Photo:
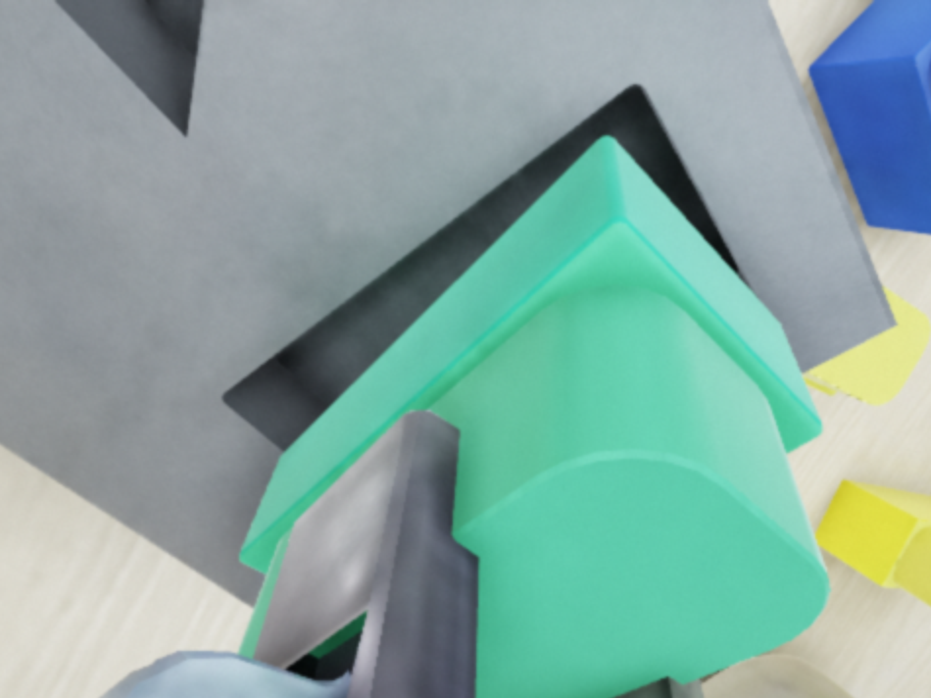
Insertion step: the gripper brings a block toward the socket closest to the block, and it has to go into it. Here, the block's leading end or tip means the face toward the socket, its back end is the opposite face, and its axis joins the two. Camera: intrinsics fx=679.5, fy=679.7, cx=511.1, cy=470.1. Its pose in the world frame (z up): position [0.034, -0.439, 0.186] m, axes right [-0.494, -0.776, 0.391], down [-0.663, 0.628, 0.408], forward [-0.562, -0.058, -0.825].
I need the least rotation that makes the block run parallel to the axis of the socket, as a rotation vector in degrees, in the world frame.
[4, 2, -1]
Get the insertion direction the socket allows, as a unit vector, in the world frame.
[0.00, -0.45, -0.89]
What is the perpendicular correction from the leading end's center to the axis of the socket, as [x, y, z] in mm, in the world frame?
[3.3, 0.9, -0.5]
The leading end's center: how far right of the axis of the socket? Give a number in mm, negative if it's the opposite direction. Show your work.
Leading end at (503, 401), socket at (485, 364)
Gap along the axis ≈ 5.2 mm
Pushed straight in, it lands at (503, 379)
Its miss has a component of 19.4 px right
Scale that way ≈ 7.37 px/mm
Offset = 19.4 / 7.37 = 2.6 mm
=> 2.6
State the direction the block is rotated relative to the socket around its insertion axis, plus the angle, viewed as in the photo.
counterclockwise, 10°
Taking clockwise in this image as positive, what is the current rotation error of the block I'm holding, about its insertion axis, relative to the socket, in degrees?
-10°
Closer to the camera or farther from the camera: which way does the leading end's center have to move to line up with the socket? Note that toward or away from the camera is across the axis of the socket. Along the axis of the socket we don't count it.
Closer
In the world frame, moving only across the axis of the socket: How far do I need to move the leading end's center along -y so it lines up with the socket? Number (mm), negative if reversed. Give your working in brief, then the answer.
Move right ≈ -2.6 mm, along [-0.54, -0.75, 0.38]
Move farther from the camera ≈ -2.3 mm, along [-0.84, 0.48, -0.24]
y: -2.6 × -0.75 + -2.3 × 0.48 = 0.8 mm
=> -0.8
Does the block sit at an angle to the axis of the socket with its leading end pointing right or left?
Right
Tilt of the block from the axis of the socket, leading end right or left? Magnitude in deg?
Right, 2°
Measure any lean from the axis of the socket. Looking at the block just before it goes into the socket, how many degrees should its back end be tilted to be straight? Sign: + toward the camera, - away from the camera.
+5°
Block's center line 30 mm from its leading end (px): (486, 591)
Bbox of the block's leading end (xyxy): [277, 129, 785, 557]
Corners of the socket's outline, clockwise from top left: (218, 397), (640, 77), (774, 328), (390, 540)
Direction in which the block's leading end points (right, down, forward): [0.05, -0.70, 0.71]
